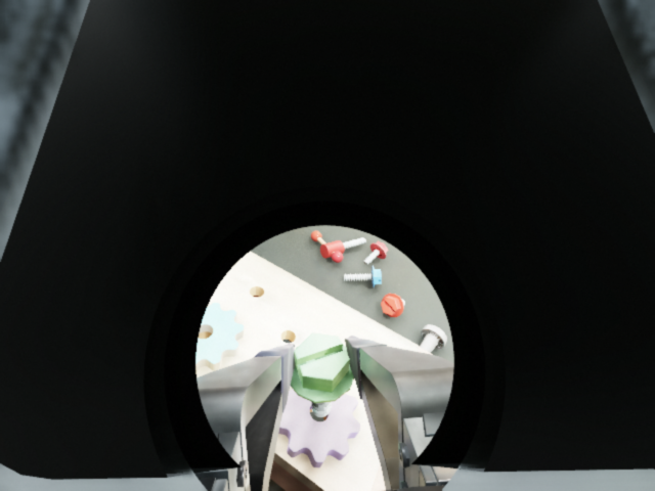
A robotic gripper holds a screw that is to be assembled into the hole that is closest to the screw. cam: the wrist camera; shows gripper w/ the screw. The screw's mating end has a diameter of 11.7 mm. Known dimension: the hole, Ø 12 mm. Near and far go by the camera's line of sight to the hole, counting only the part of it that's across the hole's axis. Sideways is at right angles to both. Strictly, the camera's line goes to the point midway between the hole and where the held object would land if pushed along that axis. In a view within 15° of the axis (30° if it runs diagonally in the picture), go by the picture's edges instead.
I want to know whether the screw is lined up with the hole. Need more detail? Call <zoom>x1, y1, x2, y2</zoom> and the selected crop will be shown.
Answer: <zoom>280, 370, 390, 480</zoom>
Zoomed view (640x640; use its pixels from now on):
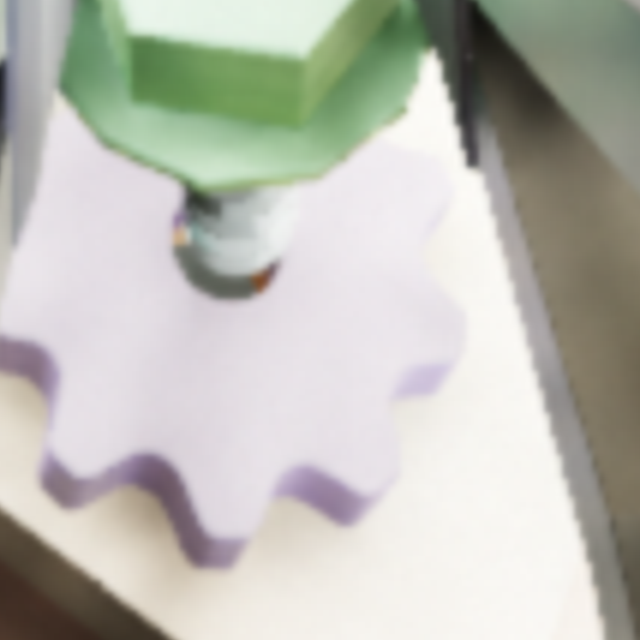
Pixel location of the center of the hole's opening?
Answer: (228, 238)
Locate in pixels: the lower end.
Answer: (234, 223)
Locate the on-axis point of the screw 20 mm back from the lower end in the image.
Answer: (234, 129)
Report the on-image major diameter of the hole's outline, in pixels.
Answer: 122
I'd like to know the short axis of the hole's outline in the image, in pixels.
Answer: 110
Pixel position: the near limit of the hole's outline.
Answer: (204, 293)
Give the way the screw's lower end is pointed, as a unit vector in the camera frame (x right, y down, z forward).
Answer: [-0.01, 0.79, 0.61]
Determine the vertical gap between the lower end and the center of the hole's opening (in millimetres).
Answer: 3.7
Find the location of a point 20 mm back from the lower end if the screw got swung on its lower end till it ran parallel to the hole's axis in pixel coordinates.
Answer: (275, 130)
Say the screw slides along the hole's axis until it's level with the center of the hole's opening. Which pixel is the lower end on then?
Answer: (227, 239)
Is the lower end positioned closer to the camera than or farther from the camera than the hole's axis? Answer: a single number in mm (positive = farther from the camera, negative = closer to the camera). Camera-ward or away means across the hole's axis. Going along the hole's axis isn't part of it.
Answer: 0.0
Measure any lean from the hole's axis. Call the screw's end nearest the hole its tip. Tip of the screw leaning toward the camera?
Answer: No
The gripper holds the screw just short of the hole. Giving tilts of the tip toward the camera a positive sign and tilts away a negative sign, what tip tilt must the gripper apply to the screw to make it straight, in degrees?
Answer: +5°
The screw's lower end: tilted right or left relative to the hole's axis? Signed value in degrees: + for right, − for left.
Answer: 10
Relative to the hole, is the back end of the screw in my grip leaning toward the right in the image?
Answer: No
